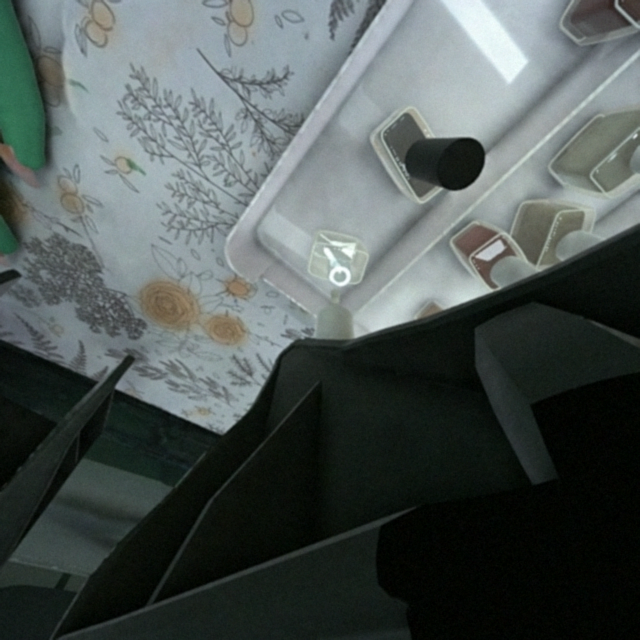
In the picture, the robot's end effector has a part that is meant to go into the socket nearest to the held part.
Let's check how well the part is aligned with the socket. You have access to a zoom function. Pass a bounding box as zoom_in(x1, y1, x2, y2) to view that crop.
zoom_in(290, 240, 390, 340)
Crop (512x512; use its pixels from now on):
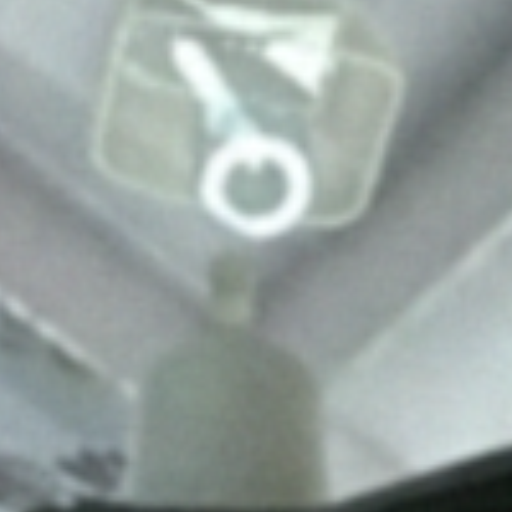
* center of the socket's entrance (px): (255,187)
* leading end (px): (233,256)
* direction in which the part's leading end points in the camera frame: [0.06, -0.56, 0.83]
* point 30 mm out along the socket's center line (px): (278,344)
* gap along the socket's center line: 0.30 cm
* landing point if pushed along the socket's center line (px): (231,242)
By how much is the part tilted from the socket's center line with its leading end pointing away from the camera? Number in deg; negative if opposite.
-1
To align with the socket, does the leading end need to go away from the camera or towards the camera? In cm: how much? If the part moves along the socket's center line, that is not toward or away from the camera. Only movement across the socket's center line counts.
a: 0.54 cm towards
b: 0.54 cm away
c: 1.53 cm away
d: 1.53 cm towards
a
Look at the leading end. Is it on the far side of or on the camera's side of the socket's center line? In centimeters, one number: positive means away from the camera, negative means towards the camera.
0.54
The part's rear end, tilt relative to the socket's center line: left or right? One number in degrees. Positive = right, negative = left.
-3
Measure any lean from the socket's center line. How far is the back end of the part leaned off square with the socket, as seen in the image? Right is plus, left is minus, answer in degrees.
-3°
